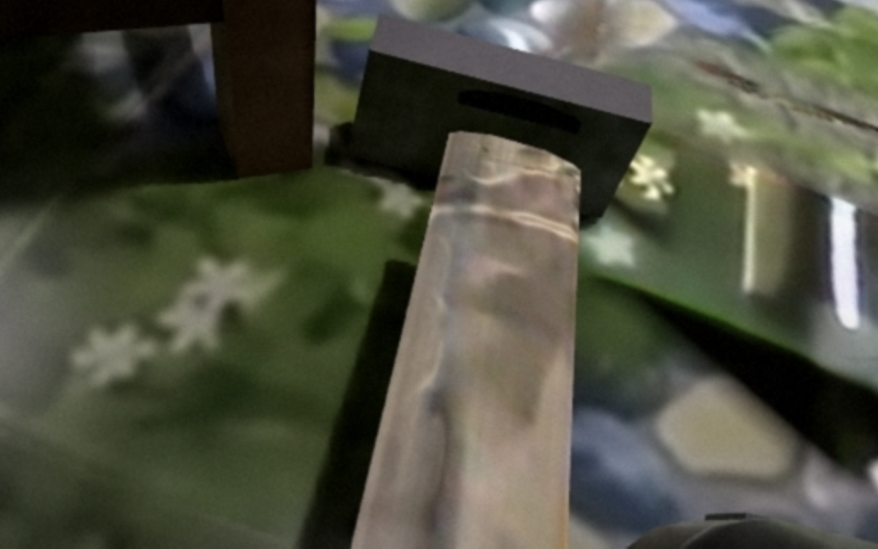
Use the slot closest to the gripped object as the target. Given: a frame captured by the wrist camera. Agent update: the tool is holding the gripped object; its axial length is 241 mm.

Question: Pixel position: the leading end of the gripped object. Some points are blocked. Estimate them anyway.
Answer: [514, 153]
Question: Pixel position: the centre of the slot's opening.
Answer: [520, 108]
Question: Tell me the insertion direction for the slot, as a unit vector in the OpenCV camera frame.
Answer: [0.13, -0.72, 0.68]
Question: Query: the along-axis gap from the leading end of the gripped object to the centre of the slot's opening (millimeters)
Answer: 38.4
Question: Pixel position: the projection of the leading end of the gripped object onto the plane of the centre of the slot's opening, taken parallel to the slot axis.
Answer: [522, 81]
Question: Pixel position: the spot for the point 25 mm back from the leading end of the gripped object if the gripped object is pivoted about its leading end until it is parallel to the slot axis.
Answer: [509, 205]
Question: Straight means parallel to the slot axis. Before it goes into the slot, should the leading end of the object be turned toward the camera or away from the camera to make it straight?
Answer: toward
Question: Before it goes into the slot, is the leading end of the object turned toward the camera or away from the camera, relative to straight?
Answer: away
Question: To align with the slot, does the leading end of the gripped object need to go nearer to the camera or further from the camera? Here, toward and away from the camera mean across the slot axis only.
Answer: Further
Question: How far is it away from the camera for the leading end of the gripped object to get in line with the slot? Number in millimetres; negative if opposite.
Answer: +13.0
